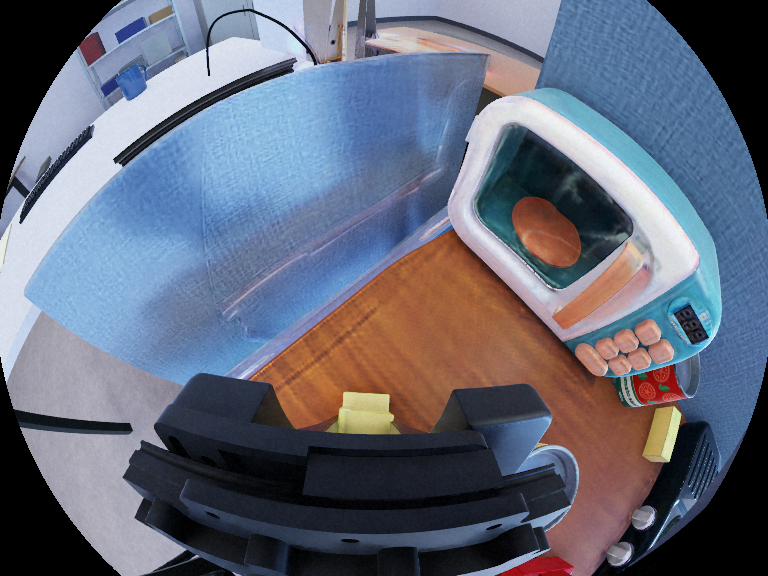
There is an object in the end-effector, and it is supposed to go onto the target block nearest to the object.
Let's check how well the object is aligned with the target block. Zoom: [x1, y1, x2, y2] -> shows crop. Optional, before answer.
[310, 350, 430, 470]
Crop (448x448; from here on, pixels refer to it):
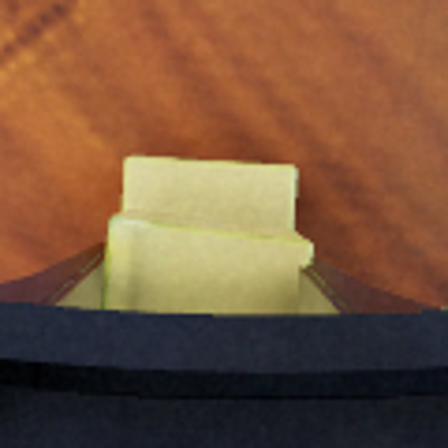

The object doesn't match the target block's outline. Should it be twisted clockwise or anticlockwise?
anticlockwise

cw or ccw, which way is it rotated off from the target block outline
cw

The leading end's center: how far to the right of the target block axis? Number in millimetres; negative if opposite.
-0.7

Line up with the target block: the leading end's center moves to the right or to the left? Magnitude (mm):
Right, 0.7 mm

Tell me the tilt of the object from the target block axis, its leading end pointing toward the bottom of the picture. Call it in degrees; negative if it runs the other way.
0

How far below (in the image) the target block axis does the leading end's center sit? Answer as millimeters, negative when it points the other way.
+11.1

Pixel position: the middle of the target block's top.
x=206, y=242

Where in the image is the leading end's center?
x=201, y=306

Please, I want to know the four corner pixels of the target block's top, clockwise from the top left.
x=123, y=154, x=297, y=164, x=291, y=328, x=114, y=318

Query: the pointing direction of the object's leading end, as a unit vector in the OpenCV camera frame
[-0.07, 0.39, 0.92]

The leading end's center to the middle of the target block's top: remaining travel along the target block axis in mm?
Unclear from nearly end-on: probably 0 to 11 mm. A look from the side would help.

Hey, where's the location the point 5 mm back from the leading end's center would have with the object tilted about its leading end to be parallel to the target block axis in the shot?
x=200, y=310

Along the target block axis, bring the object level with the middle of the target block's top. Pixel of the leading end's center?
x=201, y=305
